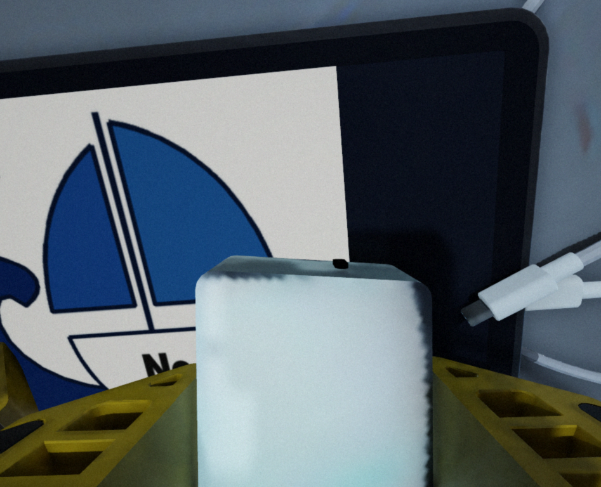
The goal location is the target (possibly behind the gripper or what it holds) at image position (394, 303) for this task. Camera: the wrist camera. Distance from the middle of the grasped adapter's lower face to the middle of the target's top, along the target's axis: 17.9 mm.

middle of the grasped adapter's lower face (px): (314, 352)
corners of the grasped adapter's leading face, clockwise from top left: (218, 256), (407, 256), (401, 441), (222, 448)
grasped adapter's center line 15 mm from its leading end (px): (317, 377)
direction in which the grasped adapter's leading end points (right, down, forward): [-0.07, -0.10, 0.99]
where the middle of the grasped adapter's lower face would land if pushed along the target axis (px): (315, 320)
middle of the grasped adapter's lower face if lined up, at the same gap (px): (406, 333)
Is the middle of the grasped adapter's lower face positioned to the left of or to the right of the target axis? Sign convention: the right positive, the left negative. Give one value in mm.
-26.4
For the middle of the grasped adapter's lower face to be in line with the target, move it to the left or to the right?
right
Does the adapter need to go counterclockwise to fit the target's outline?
Yes
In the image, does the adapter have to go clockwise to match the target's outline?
No.
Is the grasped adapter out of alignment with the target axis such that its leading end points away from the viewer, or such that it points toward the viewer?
away
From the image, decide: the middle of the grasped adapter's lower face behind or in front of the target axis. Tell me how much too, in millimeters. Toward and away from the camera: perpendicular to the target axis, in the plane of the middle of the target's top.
1.5 mm behind
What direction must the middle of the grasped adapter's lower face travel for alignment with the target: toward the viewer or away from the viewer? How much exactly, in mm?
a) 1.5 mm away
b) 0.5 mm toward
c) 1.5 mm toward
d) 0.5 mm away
c
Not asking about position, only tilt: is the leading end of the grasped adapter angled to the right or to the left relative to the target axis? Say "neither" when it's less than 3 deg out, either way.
left
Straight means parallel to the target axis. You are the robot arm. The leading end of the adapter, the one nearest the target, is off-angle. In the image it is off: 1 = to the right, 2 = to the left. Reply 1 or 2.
2
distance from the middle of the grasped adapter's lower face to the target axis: 26.5 mm
